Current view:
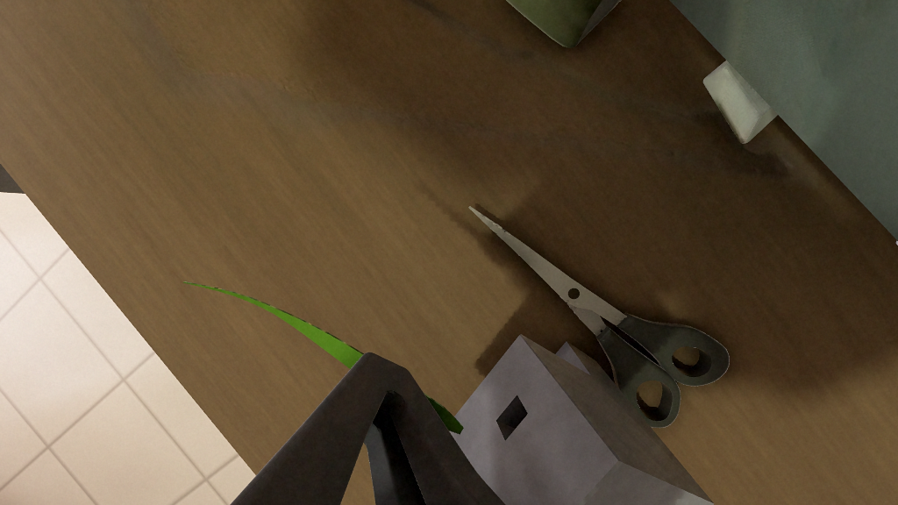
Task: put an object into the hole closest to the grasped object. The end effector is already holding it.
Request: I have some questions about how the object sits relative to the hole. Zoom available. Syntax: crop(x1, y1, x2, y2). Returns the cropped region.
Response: crop(420, 345, 580, 505)
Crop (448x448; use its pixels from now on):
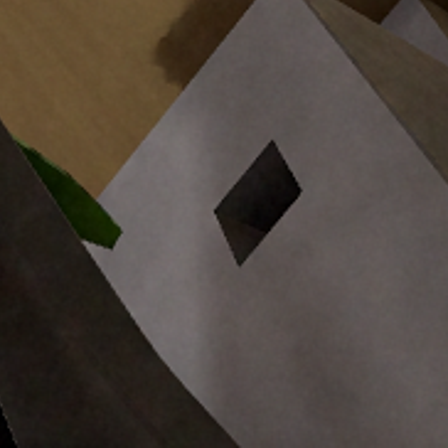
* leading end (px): [115, 236]
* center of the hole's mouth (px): [256, 201]
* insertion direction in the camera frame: [0.78, 0.51, 0.36]
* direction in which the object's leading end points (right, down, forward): [0.82, 0.57, 0.09]
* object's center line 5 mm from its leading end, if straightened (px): [77, 221]
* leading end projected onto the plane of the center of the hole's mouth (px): [233, 282]
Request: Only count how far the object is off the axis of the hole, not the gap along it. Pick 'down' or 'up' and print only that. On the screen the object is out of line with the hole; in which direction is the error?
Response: down
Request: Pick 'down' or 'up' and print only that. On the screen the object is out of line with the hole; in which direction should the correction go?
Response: up
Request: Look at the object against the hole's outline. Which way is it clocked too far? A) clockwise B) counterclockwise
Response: B
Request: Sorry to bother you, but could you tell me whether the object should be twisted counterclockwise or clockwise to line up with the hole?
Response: Clockwise
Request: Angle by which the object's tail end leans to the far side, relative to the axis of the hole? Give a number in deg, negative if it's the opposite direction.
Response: 13.5
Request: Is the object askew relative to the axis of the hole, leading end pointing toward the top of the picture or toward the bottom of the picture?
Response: down
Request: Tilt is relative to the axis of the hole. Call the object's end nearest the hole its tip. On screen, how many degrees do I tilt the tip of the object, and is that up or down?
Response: 8.6°, up
